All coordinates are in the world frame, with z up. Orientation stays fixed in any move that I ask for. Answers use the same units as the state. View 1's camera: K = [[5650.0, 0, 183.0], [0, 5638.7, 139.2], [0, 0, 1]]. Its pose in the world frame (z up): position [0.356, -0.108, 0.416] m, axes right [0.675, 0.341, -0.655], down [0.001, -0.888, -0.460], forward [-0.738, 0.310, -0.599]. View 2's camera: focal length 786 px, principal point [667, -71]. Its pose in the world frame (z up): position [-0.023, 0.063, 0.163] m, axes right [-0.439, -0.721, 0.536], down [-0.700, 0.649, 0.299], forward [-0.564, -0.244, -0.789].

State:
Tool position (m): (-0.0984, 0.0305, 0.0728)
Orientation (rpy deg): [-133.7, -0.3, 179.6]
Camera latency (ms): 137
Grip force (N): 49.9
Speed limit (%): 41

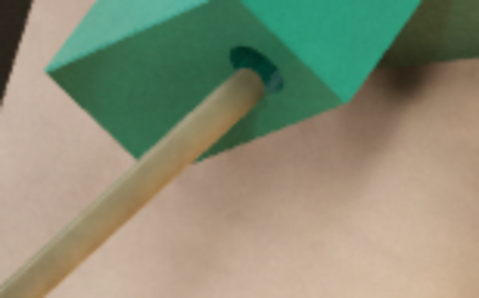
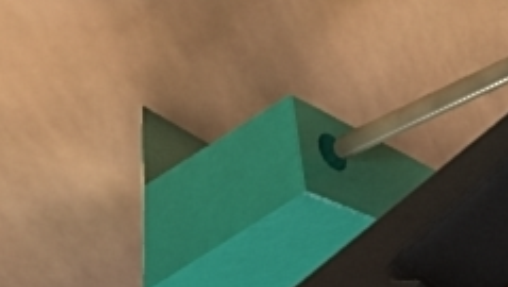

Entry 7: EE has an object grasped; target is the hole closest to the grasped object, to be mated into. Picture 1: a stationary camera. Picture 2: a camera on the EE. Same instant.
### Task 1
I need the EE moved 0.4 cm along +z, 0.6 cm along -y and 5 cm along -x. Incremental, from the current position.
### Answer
(-0.0500, -0.0060, 0.0040)
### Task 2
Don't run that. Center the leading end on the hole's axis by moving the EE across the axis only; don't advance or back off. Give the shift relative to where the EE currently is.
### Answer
(0.0013, 0.0004, 0.0013)
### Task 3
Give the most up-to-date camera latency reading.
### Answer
137 ms
